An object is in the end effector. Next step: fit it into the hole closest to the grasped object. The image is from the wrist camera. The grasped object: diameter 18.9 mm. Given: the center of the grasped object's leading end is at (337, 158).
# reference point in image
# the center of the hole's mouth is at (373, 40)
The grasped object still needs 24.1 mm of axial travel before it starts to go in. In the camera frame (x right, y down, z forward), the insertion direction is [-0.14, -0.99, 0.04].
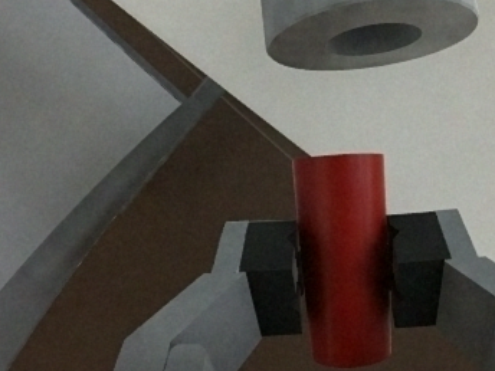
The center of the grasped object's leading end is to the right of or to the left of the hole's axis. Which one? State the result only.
left

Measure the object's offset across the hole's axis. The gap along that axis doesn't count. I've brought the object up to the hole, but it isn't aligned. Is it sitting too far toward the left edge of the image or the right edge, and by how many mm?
The left edge, 11.2 mm

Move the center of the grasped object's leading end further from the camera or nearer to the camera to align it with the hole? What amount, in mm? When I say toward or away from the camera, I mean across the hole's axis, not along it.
1.1 mm further

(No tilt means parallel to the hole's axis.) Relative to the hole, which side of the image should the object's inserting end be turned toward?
Left

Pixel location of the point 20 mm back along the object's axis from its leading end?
(344, 254)

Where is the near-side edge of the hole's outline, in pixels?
(374, 24)

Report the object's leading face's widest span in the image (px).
92

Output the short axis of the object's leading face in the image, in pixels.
7

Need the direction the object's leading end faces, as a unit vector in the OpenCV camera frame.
[-0.07, -1.00, 0.04]

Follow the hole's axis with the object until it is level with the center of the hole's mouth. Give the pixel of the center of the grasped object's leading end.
(322, 46)

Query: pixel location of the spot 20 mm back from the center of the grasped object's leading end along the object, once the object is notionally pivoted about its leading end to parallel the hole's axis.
(351, 253)
